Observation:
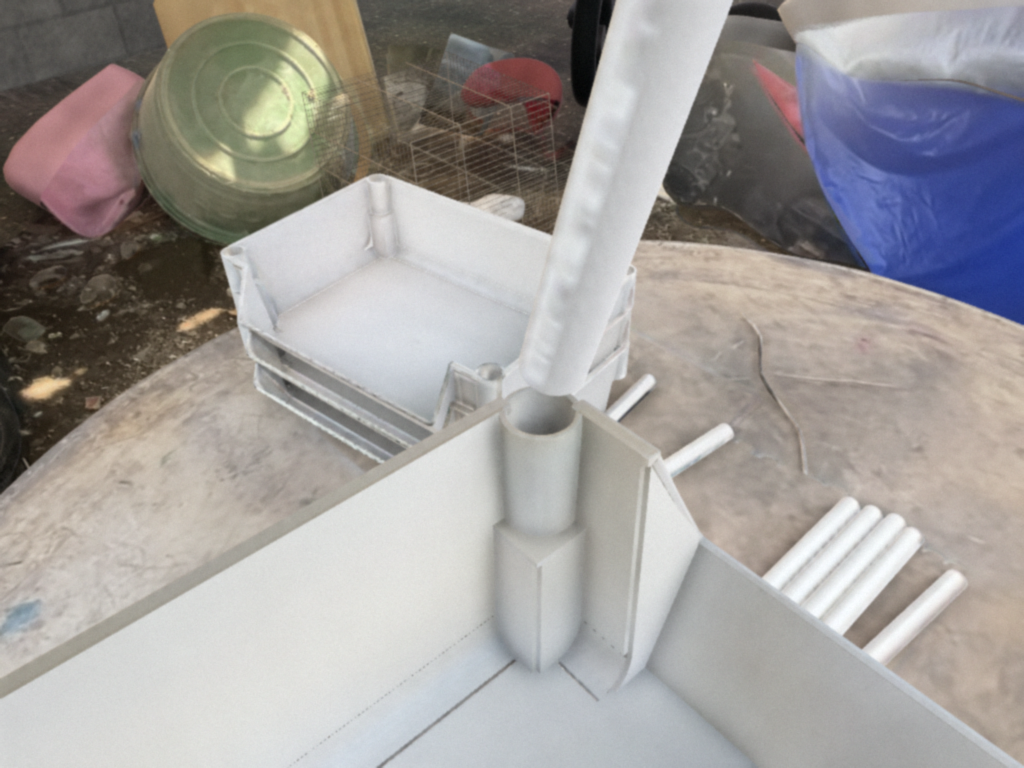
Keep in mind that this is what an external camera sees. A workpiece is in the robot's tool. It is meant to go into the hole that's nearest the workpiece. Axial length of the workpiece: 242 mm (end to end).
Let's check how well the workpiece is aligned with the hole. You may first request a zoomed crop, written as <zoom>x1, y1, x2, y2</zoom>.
<zoom>350, 70, 780, 500</zoom>
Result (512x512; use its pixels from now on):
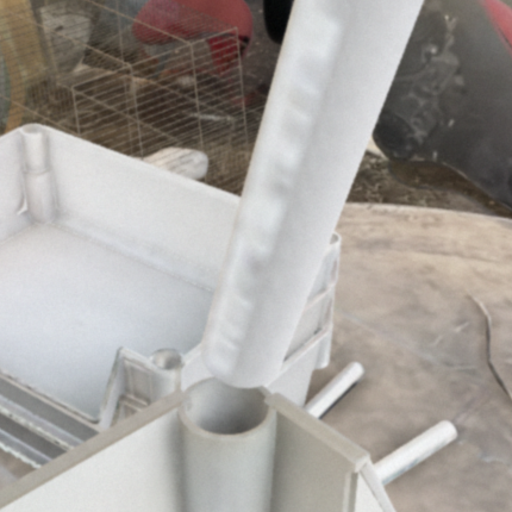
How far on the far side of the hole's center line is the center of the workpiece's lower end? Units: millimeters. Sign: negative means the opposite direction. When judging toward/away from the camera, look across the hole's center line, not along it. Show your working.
Leading end at (240, 355), hole at (226, 406)
Gap along the axis ≈ 13.2 mm
Pushed straight in, it lands at (239, 413)
Its miss has a component of 6.6 px nearer to the camera
Scale that way ≈ 3.6 px/mm
Offset = 6.6 / 3.6 = 1.8 mm
So: -1.8
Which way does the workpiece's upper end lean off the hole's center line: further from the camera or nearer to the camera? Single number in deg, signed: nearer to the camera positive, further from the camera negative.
15
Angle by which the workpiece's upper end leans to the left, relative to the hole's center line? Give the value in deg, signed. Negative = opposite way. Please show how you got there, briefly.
Leading end at (240, 355)
50 mm back along its center line: (315, 127)
If it were straight, that would be at (245, 72)
The difference has a component of 68.1 px to the right
At about 7.38 px/mm, that's 68.1 / 7.38 = 9.2 mm
Its upper end leans asin(9.2 / 50) = 11° that way, so its leading end points to the left
So: -11
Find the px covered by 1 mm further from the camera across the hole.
3.6
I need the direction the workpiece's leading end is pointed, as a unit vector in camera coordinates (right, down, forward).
[-0.16, 0.58, 0.80]
